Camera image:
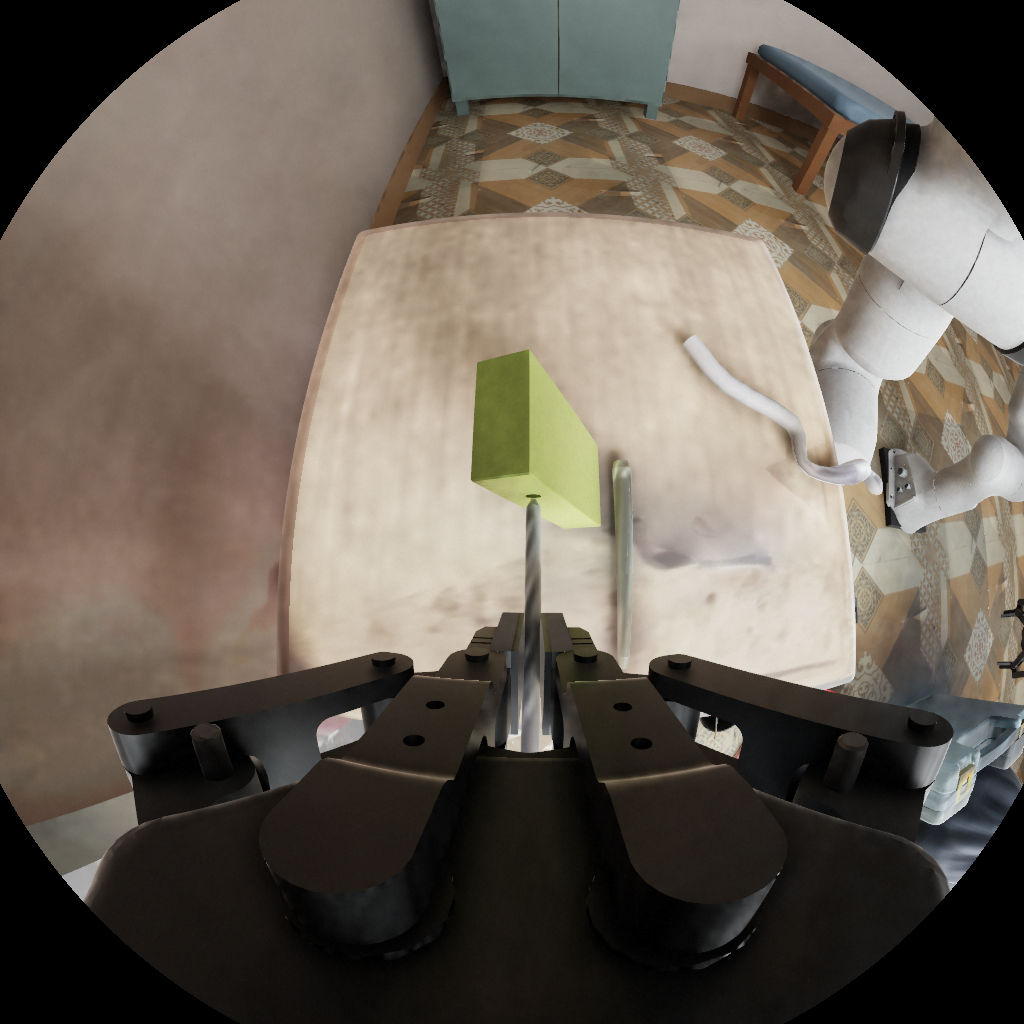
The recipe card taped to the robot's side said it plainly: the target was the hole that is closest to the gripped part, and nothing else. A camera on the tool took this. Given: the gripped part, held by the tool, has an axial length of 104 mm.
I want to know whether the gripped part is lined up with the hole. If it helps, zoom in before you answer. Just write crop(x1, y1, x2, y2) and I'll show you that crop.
crop(460, 470, 580, 590)
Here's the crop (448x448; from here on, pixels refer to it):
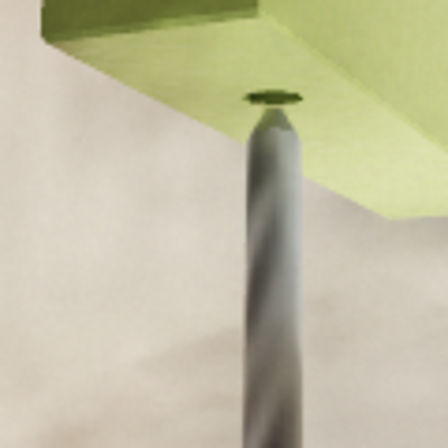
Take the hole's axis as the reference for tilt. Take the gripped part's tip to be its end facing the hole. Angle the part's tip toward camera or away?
toward
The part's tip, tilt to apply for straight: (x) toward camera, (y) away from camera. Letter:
x
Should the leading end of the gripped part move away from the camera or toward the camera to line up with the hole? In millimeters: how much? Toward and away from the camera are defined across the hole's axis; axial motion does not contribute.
toward, 0.2 mm
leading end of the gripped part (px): (274, 111)
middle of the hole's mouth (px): (272, 98)
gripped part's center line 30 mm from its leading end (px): (272, 412)
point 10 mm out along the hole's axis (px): (272, 200)
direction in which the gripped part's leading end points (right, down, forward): [0.03, -0.90, 0.44]
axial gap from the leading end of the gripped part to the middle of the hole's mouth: 1.3 mm
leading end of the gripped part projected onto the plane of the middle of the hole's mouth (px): (274, 98)
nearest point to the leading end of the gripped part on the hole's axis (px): (272, 111)
